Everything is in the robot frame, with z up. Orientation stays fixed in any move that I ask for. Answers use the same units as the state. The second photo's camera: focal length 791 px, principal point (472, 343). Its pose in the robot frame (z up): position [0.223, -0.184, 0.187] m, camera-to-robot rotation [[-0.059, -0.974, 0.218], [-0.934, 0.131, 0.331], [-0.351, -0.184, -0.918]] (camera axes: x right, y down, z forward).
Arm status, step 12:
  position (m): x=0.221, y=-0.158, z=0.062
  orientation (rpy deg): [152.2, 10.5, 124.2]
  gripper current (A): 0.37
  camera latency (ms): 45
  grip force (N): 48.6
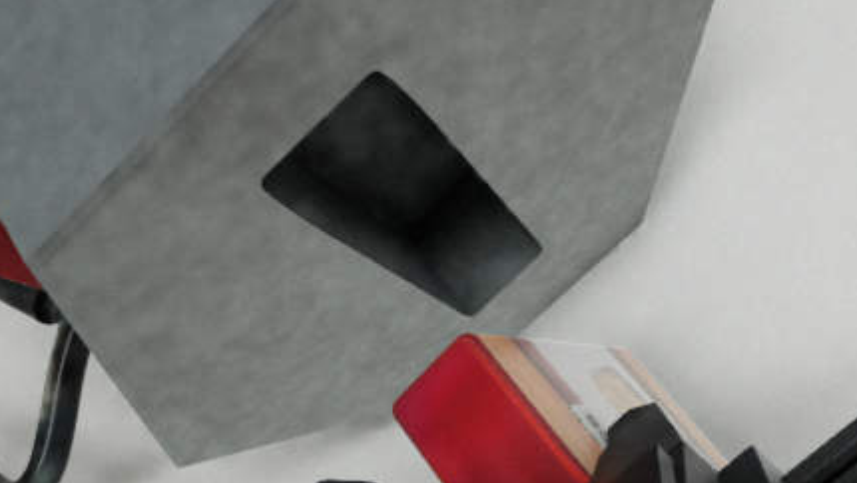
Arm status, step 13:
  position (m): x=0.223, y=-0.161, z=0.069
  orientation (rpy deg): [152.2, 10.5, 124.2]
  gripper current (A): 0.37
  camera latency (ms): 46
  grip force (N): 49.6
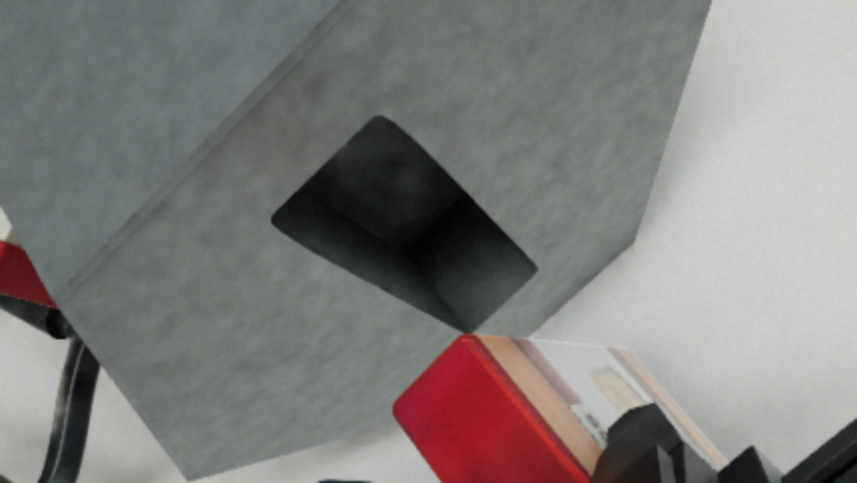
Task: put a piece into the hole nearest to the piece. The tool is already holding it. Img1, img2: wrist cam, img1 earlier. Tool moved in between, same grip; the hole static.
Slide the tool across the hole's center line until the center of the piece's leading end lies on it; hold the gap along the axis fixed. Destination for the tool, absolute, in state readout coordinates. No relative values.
x=0.224, y=-0.162, z=0.077

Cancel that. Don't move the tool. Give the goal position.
x=0.223, y=-0.161, z=0.069

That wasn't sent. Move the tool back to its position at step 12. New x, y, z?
x=0.221, y=-0.158, z=0.062
